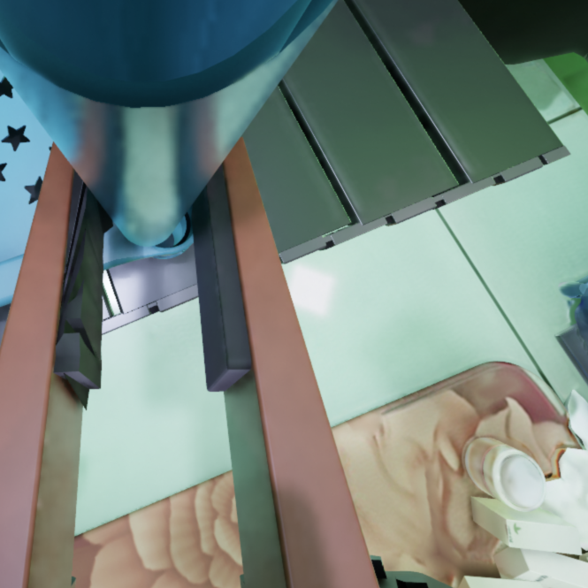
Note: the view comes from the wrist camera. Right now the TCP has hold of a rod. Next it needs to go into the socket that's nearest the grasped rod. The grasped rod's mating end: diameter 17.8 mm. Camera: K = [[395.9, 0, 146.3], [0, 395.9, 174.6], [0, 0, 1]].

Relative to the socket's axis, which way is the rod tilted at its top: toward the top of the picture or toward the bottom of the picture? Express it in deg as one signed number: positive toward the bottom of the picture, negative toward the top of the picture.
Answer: 1

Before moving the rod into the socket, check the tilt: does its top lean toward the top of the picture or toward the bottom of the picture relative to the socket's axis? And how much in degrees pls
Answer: 1° down

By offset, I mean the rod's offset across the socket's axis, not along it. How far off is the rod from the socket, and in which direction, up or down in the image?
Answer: 1 mm down

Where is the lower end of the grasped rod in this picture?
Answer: x=146, y=217

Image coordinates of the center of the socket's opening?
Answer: x=165, y=215

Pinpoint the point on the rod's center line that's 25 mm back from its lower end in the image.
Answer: x=146, y=201

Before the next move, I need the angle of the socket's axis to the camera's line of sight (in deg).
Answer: 10

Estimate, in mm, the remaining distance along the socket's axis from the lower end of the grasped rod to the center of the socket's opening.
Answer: Can't tell exactly from nearly end-on: roughly 0 to 6 mm. A side view would settle it.

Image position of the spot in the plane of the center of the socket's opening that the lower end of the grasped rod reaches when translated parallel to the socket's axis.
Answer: x=146, y=218

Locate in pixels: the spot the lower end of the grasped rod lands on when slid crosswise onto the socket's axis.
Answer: x=166, y=214

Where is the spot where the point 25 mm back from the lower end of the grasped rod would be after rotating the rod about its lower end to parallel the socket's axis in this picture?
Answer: x=147, y=199
